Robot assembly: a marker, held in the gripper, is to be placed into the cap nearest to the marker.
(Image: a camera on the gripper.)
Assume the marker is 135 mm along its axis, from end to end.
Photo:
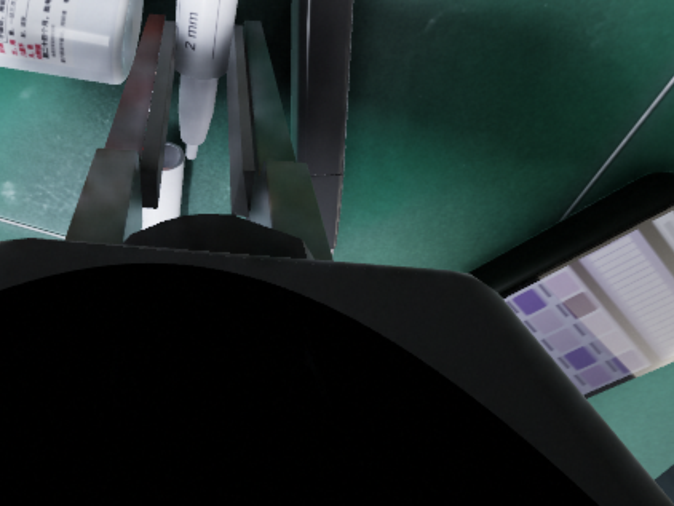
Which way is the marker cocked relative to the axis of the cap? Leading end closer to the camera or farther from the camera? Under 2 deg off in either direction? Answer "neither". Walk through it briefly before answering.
If it were straight, the marker would be seen about 47° from end-on
It's seen about 48° from end-on
Its rear end leans 48 - 47 = 1° farther from the camera, so its leading end points closer to the camera
Answer: neither
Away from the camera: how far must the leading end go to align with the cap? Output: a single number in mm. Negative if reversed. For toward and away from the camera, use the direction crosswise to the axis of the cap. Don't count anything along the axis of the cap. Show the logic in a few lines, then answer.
Leading end at (190, 158), cap at (163, 155)
Gap along the axis ≈ 8.4 mm
Pushed straight in, it lands at (189, 178)
Its miss has a component of 22.1 px closer to the camera
Scale that way ≈ 2.21 px/mm
Offset = 22.1 / 2.21 = 10.0 mm
Answer: 10.0
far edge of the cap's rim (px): (164, 144)
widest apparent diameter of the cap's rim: 33 px
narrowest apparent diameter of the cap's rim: 23 px
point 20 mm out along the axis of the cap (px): (164, 106)
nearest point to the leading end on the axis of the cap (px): (163, 135)
